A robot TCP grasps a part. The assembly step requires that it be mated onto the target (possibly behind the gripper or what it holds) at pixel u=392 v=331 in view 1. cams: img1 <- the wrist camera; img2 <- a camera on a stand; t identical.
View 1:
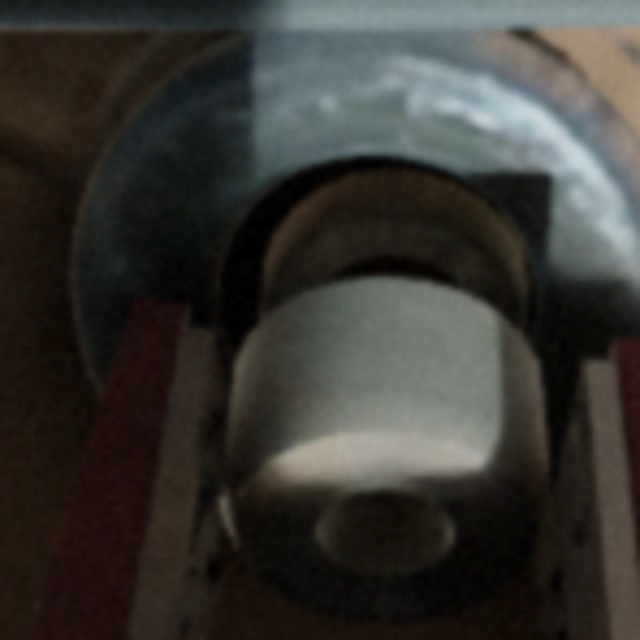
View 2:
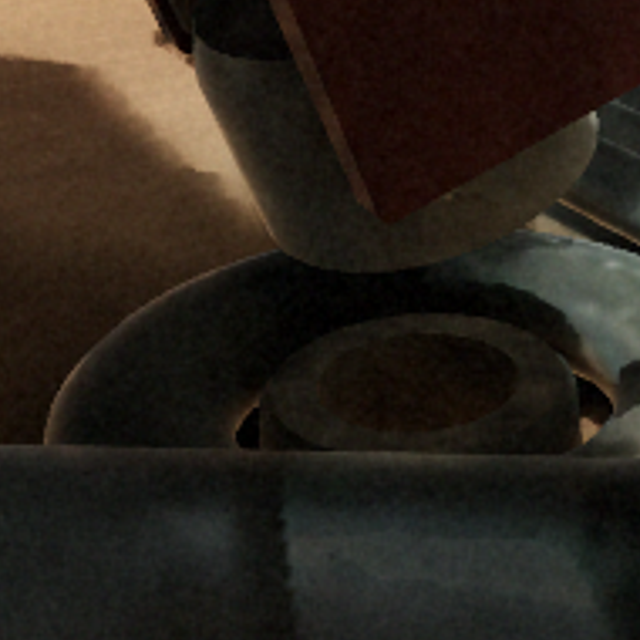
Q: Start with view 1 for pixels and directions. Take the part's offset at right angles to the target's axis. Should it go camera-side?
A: No.

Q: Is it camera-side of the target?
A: Yes.

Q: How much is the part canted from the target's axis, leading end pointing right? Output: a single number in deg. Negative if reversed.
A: -1

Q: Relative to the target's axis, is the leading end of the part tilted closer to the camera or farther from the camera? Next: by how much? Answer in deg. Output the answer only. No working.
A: closer, 17°

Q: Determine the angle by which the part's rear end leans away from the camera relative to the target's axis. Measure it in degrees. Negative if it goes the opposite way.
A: 17
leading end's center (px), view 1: (387, 392)
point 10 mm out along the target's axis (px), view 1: (390, 387)
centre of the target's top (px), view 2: (419, 380)
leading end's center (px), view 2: (431, 165)
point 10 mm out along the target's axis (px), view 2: (407, 249)
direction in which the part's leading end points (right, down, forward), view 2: [0.20, 0.72, 0.67]
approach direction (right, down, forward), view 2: [-0.02, 0.85, 0.53]
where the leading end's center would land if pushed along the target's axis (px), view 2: (447, 369)
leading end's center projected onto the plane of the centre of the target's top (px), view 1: (391, 306)
